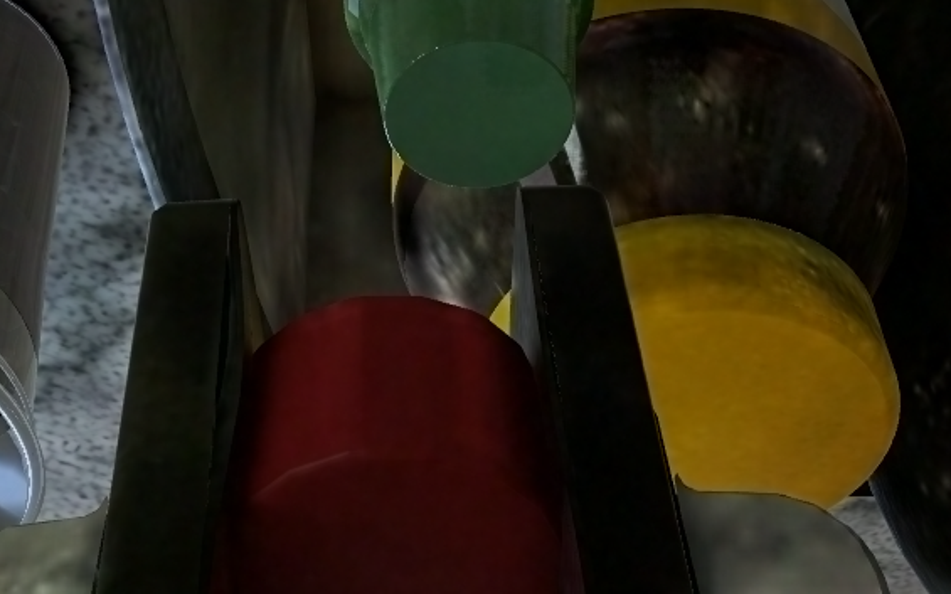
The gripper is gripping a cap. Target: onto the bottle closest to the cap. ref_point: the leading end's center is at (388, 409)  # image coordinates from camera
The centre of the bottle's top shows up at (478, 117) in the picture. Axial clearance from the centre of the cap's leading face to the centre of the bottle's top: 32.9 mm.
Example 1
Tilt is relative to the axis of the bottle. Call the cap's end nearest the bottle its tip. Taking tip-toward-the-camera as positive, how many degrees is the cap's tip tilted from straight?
-4 degrees
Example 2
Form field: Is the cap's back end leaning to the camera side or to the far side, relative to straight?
The back end leans 4° to the camera side.
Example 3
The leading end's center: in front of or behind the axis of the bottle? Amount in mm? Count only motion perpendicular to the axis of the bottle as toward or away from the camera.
1.1 mm behind
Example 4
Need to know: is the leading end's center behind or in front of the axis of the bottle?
behind
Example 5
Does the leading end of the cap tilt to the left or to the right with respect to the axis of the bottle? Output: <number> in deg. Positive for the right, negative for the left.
-1
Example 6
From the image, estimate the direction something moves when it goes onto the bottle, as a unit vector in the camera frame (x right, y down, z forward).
[0.01, -0.67, 0.75]
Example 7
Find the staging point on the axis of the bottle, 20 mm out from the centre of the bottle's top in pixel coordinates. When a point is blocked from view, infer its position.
(490, 272)
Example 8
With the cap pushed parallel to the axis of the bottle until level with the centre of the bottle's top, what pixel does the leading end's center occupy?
(388, 130)
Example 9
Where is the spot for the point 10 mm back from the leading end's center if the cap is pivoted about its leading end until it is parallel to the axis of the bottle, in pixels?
(388, 523)
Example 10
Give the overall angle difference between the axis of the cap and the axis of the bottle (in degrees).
5
